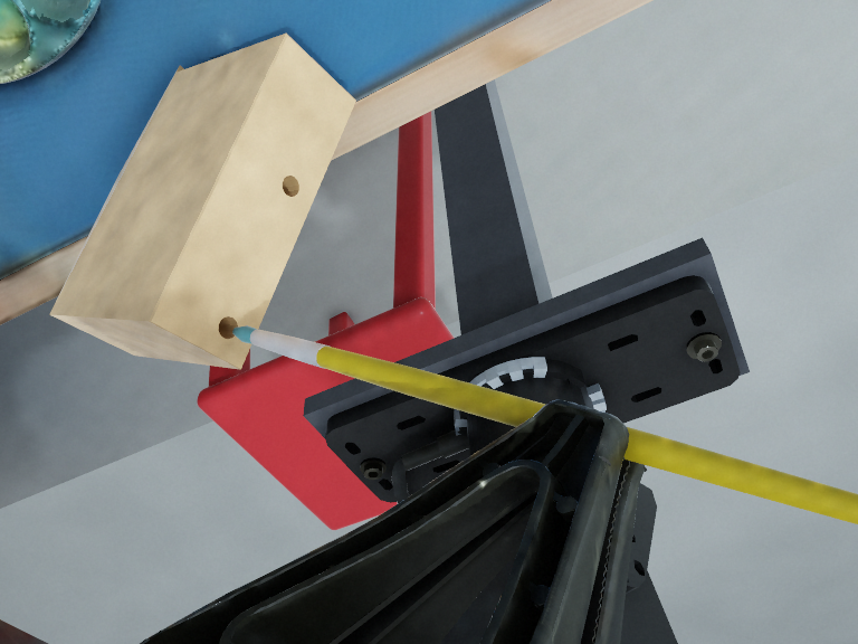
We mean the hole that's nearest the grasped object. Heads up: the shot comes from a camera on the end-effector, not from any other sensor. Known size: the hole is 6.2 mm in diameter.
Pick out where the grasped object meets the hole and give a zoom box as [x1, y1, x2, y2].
[190, 260, 310, 380]
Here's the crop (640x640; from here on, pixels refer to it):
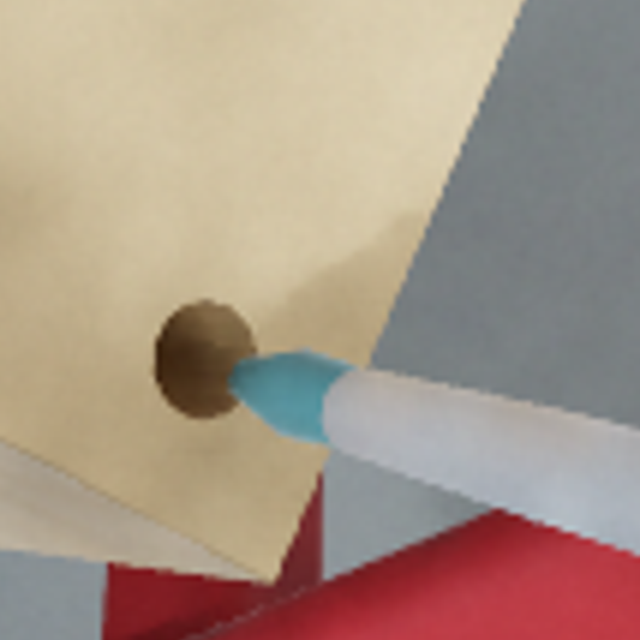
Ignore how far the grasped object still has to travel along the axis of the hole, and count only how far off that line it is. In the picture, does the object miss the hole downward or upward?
It misses downward in the picture.
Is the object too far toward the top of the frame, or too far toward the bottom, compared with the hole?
Too far toward the bottom
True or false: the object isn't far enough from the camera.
False
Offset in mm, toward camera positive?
-1.4 mm
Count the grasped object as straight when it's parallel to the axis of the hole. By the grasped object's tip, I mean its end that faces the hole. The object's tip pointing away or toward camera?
away
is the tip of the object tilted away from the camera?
yes
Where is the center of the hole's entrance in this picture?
[205, 359]
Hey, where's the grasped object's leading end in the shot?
[244, 378]
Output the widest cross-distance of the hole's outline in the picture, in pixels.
120
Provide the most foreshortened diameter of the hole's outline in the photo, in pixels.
103
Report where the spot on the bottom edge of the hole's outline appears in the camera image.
[200, 420]
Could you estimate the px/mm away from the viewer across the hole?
16.9
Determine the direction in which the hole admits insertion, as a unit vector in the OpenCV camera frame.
[-0.74, -0.03, 0.67]
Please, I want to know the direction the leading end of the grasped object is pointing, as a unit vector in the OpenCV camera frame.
[-0.66, -0.13, 0.74]
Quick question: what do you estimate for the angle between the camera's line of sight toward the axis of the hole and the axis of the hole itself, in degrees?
33
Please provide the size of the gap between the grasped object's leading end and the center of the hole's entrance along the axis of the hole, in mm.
1.6
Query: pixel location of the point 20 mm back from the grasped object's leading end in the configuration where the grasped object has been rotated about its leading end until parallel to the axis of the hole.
[481, 395]
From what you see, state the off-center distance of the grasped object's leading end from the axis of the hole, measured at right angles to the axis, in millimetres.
1.6
